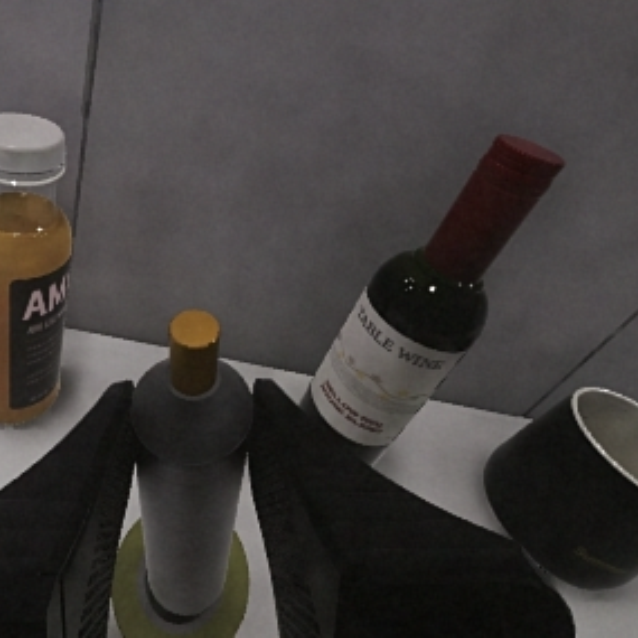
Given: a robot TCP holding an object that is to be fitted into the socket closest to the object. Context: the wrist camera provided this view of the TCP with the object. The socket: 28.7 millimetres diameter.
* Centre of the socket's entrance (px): [181, 576]
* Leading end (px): [187, 566]
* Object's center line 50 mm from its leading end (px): [189, 502]
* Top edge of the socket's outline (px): [182, 534]
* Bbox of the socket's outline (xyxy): [144, 534, 216, 624]
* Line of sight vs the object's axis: 18°
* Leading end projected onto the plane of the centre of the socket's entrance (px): [186, 575]

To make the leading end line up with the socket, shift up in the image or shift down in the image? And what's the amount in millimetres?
0 mm

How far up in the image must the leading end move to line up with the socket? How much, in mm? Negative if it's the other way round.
0

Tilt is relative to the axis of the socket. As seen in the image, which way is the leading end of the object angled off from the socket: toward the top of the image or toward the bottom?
bottom

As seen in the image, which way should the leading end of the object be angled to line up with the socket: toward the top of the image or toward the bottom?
top
